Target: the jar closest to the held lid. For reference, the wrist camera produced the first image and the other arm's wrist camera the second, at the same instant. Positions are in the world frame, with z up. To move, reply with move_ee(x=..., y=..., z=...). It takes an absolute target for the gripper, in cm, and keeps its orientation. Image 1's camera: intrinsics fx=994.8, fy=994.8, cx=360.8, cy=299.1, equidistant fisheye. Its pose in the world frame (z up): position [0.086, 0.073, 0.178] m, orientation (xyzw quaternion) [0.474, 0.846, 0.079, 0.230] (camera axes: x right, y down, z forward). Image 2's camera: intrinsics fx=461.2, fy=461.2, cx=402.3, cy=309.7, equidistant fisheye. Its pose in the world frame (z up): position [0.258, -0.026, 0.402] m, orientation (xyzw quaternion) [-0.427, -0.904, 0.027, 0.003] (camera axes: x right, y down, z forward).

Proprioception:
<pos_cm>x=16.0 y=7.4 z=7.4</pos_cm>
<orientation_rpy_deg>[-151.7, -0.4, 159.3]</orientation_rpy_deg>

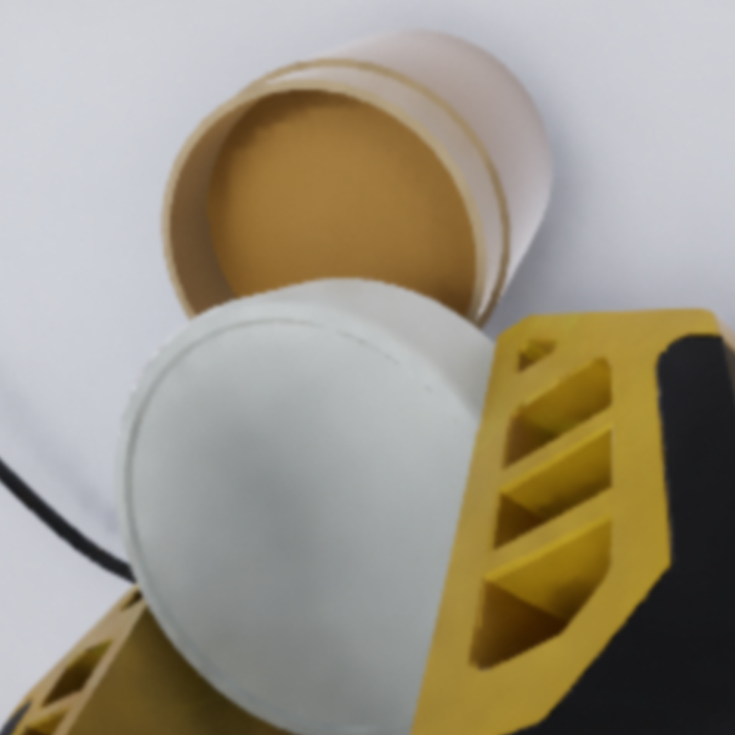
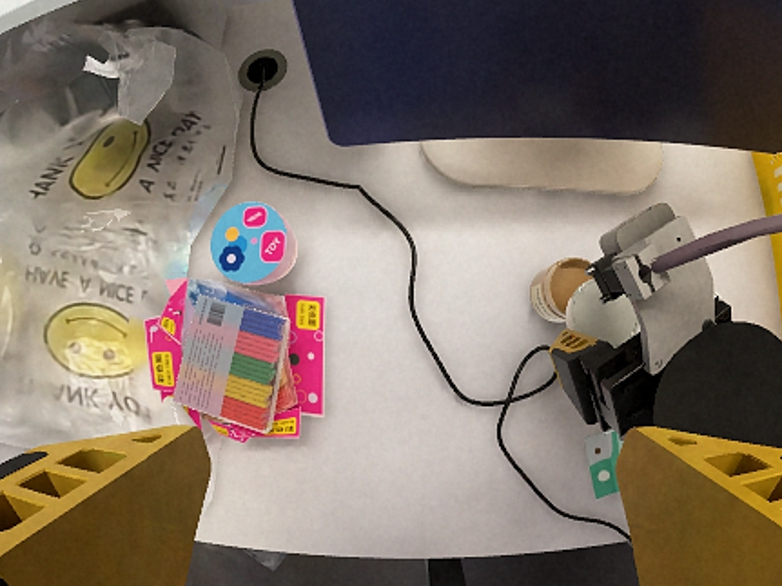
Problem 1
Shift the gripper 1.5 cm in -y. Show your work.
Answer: Now at x=16.0 y=7.4 z=7.4
Move by x=0.0 y=-1.5 z=0.0
x: 16.0 + 0.0 = 16.0
y: 7.4 - 1.5 = 5.9
z: 7.4 + 0.0 = 7.4
So: move_ee(x=16.0, y=5.9, z=7.4)
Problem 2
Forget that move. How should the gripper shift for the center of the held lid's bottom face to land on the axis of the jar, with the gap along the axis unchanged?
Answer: move_ee(x=14.7, y=5.1, z=7.4)
